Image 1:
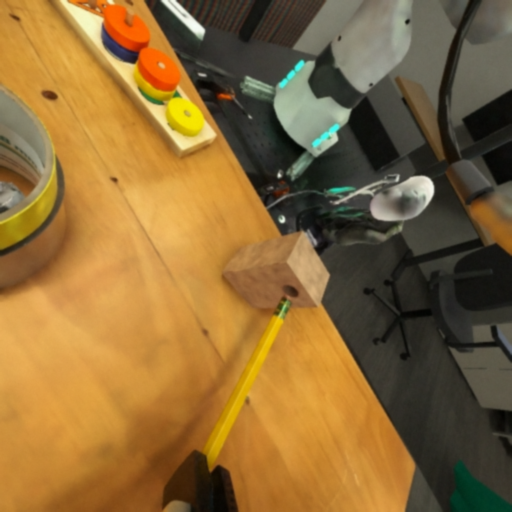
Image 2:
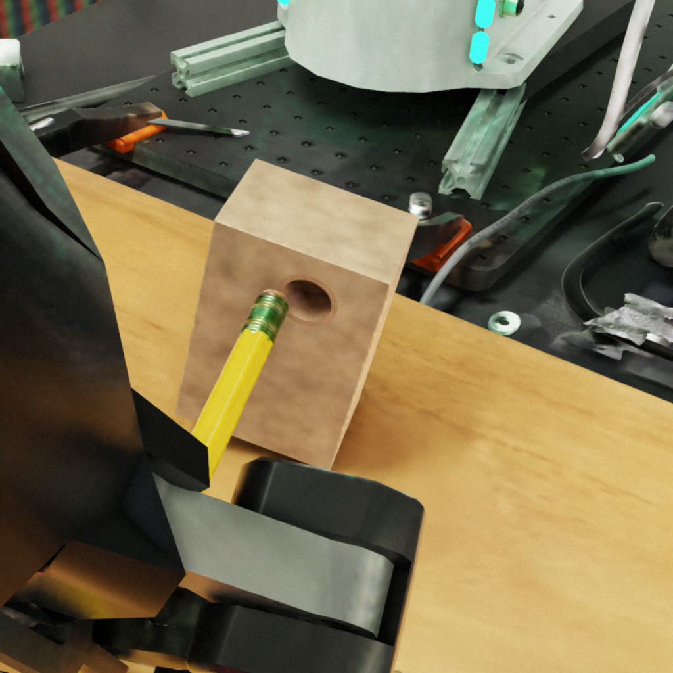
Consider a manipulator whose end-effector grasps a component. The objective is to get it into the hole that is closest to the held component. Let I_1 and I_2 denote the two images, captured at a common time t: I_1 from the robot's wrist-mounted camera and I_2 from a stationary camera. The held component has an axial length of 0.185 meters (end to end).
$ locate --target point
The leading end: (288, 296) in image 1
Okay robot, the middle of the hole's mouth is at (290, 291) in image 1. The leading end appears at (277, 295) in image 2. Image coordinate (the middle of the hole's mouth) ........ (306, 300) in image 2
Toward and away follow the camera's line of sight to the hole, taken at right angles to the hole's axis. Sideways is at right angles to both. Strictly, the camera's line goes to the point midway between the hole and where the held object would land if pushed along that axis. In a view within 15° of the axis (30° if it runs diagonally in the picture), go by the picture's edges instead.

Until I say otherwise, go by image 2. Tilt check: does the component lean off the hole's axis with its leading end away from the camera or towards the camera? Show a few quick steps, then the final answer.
Leading end at (277, 295)
50 mm back along its center line: (213, 430)
If it were straight, that would be at (210, 416)
The difference has a component of 11.3 px away from the camera
At about 3.13 px/mm, that's 11.3 / 3.13 = 3.6 mm
Its tail end leans asin(3.6 / 50) = 4° that way, so its leading end points towards the camera
Answer: Towards
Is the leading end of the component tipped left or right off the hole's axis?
Left
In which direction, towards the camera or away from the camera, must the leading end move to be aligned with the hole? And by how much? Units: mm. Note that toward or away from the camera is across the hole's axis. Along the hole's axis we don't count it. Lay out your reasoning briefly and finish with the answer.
Image 2: leading end at (277, 295), hole at (306, 300)
Image 1: leading end at (288, 296), hole at (290, 291)
Let g be the gap along the axis, d the offset away from image 2's camera, and s the offset to the right in image 2
s ≈ -7.3 mm
In image 2 it looks 2.3 mm out along the axis: 0.62 g + 0.79 d + 0.01 s = 2.3
In image 1 it looks 0.4 mm across the axis (right is positive): -0.82 d + 0.57 s = 0.4
Solving: g = 10.9 mm, d = -5.6 mm
Answer: 5.6 mm away
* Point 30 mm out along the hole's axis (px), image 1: (275, 323)
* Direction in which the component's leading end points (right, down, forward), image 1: [0.47, -0.70, 0.54]
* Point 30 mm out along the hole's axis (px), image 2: (272, 367)
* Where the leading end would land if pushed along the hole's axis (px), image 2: (289, 273)
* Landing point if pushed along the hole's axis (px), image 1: (293, 285)
